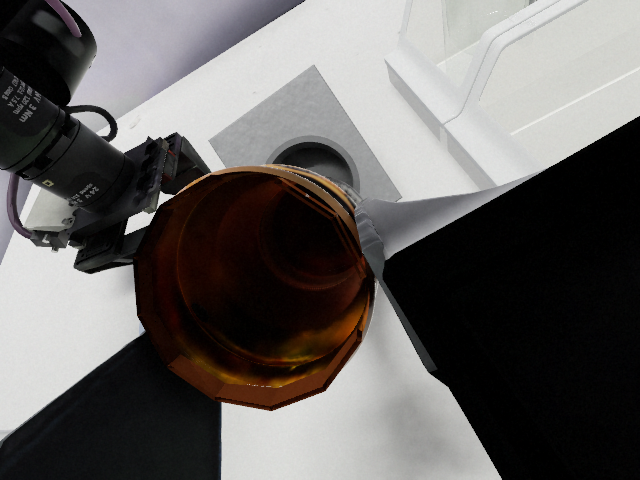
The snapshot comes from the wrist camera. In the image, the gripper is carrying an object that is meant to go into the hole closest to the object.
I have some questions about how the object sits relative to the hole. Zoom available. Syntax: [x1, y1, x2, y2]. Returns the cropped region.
[210, 60, 490, 340]
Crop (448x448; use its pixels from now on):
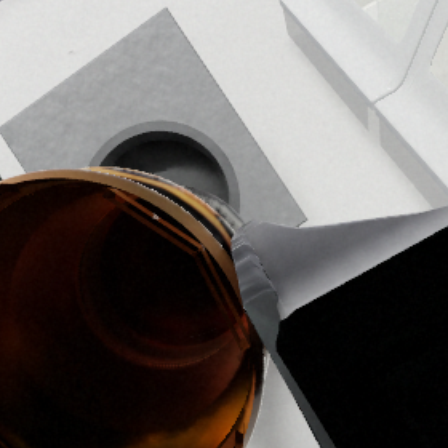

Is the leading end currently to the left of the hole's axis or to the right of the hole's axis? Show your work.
Leading end at (179, 266), hole at (158, 202)
Gap along the axis ≈ 31.5 mm
Pushed straight in, it lands at (184, 267)
Its miss has a component of 26.0 px right
Scale that way ≈ 2.04 px/mm
Offset = 26.0 / 2.04 = 12.7 mm
=> right

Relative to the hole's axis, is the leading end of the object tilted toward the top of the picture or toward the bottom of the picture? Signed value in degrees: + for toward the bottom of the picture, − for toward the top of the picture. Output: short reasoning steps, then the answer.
Leading end at (179, 266)
50 mm back along its center line: (158, 286)
If it were straight, that would be at (167, 265)
The difference has a component of 20.6 px toward the bottom of the picture
At about 3.07 px/mm, that's 20.6 / 3.07 = 6.7 mm
Its rear end leans asin(6.7 / 50) = 8° that way, so its leading end points toward the top of the picture
=> -8

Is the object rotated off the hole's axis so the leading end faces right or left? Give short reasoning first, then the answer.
Leading end at (179, 266)
50 mm back along its center line: (158, 286)
If it were straight, that would be at (167, 265)
The difference has a component of 9.5 px left
At about 3.05 px/mm, that's 9.5 / 3.05 = 3.1 mm
Its rear end leans asin(3.1 / 50) = 4° that way, so its leading end points right
=> right

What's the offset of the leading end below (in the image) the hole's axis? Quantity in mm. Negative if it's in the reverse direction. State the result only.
31.8
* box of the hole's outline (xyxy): [89, 130, 229, 273]
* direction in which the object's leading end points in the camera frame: [0.15, -0.17, 0.98]
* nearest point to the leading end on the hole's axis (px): (149, 192)
